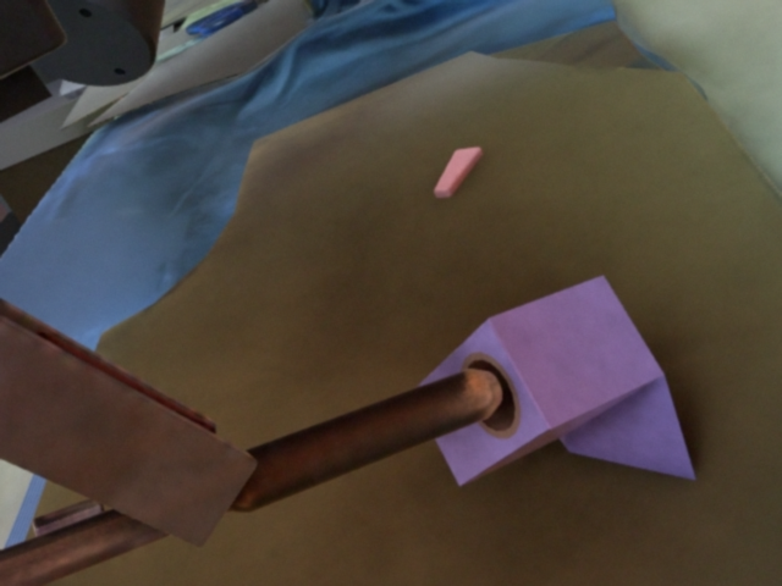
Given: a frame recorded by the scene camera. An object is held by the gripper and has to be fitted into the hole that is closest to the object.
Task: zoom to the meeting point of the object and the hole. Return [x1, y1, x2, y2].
[350, 230, 620, 500]
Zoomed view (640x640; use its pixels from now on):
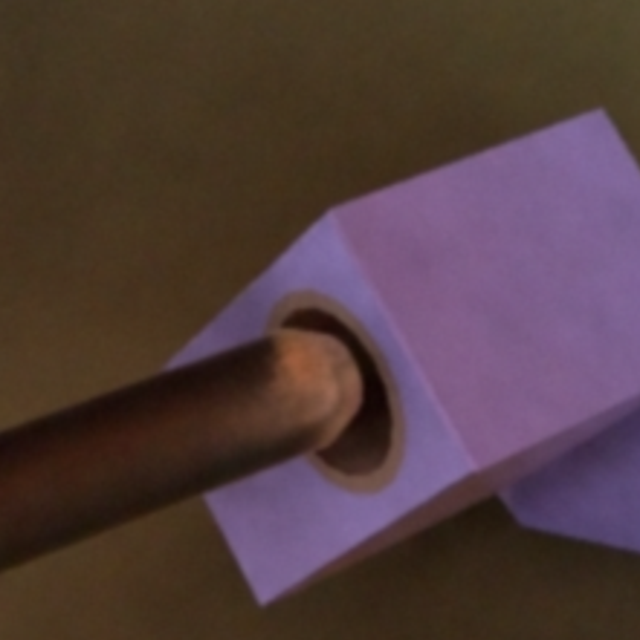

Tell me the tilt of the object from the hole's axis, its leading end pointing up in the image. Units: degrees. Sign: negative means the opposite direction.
-2

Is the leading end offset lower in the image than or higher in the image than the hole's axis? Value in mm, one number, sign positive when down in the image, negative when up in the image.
-1.3

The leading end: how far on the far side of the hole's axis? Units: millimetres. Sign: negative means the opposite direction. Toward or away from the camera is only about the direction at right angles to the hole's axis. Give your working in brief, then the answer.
Leading end at (337, 374), hole at (331, 392)
Gap along the axis ≈ 3.3 mm
Pushed straight in, it lands at (364, 363)
Its miss has a component of 41.7 px closer to the camera
Scale that way ≈ 5.95 px/mm
Offset = 41.7 / 5.95 = 7.0 mm
Answer: -7.0
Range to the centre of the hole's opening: 20.5 cm
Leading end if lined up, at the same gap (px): (305, 403)
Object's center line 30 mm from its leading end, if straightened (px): (74, 487)
